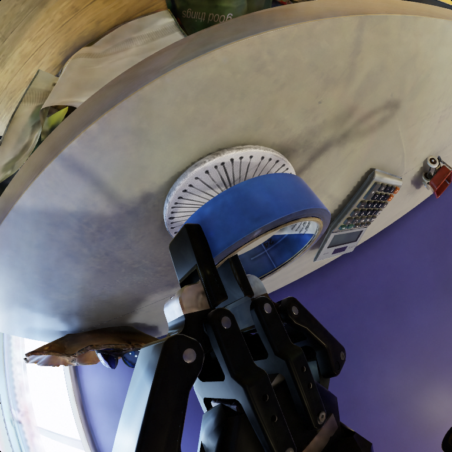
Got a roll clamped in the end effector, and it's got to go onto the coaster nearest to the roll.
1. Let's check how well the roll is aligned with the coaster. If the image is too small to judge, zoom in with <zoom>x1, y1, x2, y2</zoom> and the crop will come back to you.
<zoom>110, 40, 370, 300</zoom>
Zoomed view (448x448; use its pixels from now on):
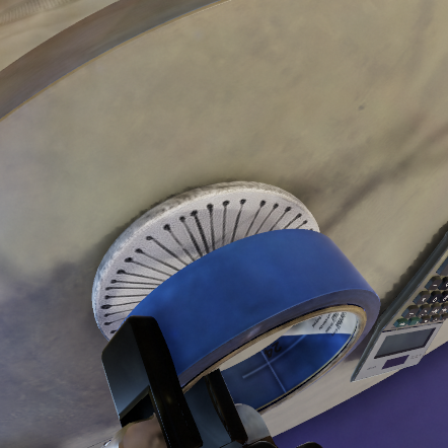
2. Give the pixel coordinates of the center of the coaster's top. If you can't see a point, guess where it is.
(215, 292)
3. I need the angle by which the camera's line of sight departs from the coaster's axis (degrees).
54°
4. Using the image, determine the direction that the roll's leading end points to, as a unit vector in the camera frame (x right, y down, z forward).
[-0.41, -0.78, 0.47]
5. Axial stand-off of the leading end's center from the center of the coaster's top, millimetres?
25 mm
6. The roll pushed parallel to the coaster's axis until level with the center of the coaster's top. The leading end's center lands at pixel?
(211, 276)
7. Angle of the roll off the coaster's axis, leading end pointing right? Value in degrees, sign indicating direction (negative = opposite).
-4
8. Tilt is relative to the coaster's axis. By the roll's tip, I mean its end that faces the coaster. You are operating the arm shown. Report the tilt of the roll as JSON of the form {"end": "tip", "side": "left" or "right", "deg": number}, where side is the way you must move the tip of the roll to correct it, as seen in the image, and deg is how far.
{"end": "tip", "side": "right", "deg": 4}
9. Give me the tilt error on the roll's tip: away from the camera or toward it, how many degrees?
Toward the camera, 5°
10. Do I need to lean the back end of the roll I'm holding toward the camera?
Yes.
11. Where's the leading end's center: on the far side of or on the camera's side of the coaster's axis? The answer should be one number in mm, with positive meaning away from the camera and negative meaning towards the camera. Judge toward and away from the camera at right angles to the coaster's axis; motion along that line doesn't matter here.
-11
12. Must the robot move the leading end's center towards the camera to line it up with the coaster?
no
